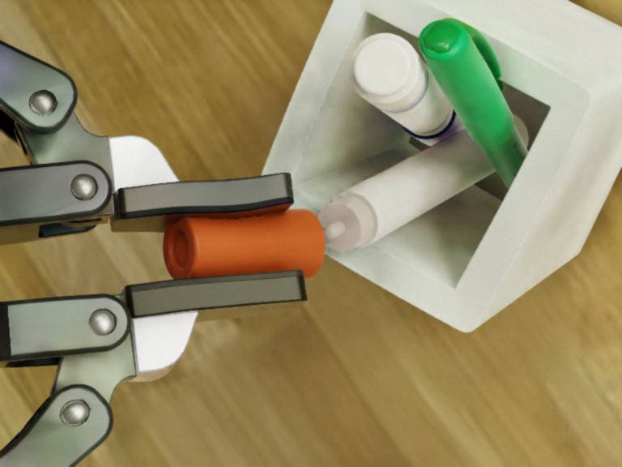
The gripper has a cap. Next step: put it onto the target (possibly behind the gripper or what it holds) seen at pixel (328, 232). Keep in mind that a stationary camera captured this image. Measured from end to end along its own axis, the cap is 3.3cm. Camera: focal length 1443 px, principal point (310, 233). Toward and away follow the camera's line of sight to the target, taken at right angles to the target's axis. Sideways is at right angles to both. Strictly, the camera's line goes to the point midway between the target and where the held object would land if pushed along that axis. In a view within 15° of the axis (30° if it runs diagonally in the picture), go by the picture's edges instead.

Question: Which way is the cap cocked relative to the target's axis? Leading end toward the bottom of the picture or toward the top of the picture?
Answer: Down

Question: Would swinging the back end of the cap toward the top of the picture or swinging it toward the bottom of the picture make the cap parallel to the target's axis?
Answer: Down

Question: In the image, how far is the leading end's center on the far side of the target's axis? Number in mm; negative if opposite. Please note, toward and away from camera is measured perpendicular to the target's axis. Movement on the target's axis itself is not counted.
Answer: 0.2

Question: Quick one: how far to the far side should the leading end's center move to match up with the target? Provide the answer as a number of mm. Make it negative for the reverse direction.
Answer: -0.2

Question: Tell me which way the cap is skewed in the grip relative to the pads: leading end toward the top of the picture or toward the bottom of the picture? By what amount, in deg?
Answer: 0 deg

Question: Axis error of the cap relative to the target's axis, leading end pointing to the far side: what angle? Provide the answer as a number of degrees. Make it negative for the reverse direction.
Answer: -25

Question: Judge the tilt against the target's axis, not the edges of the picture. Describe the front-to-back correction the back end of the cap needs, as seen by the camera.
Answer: Leaning toward the camera
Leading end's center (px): (305, 243)
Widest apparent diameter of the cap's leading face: 70 px
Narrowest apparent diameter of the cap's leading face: 40 px
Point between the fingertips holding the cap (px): (286, 240)
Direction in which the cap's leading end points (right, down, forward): [0.82, -0.03, 0.57]
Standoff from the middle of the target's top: 12.3 mm
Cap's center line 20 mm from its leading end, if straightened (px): (265, 262)
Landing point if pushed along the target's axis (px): (327, 233)
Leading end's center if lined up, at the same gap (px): (306, 243)
